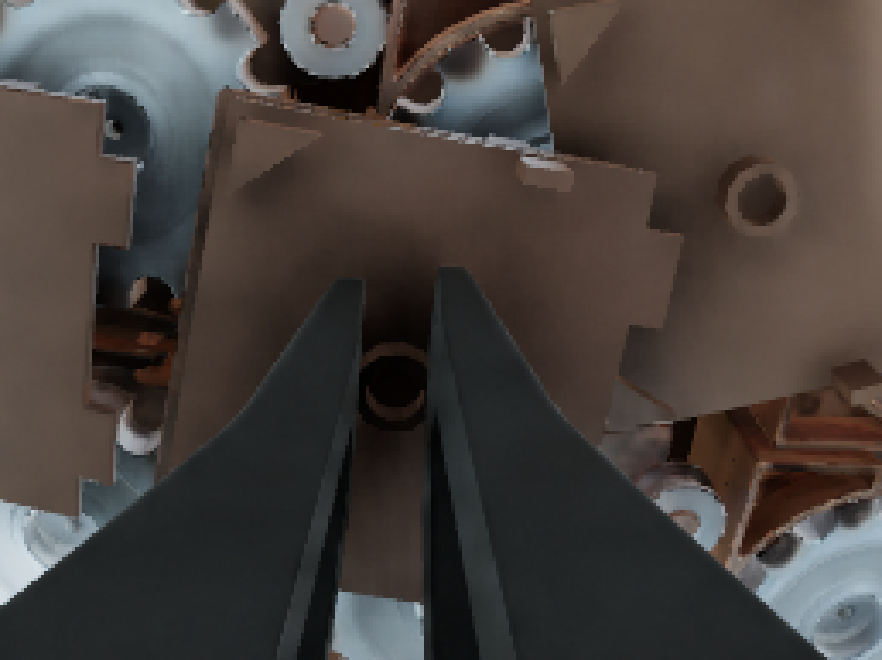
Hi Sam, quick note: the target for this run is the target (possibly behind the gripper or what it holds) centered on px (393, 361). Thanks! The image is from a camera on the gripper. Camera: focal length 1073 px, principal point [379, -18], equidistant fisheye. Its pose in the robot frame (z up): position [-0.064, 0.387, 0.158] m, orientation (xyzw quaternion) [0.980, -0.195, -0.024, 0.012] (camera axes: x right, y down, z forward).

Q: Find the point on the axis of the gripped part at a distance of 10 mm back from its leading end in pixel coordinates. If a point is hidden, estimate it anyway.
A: [418, 410]
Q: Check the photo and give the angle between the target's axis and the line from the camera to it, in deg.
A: 22°
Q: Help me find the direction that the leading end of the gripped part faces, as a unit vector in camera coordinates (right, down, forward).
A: [0.02, 0.04, 1.00]
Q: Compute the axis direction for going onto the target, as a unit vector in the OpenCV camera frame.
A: [0.04, -0.03, 1.00]
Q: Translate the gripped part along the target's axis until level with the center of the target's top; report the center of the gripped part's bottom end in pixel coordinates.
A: [417, 362]
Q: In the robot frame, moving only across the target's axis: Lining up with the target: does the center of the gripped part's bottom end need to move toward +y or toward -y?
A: +y
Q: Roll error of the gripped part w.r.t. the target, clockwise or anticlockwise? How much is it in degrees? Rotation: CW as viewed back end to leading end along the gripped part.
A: anticlockwise, 1°
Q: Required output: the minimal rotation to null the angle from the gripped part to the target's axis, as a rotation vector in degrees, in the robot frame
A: [3, -3, 0]
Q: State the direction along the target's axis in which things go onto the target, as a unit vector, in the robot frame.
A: [0.00, 0.00, -1.00]
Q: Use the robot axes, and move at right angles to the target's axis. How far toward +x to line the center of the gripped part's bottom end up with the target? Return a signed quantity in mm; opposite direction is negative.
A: -2.6
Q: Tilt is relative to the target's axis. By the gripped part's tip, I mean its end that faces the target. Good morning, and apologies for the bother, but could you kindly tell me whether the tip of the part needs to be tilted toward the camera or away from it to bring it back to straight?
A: Toward
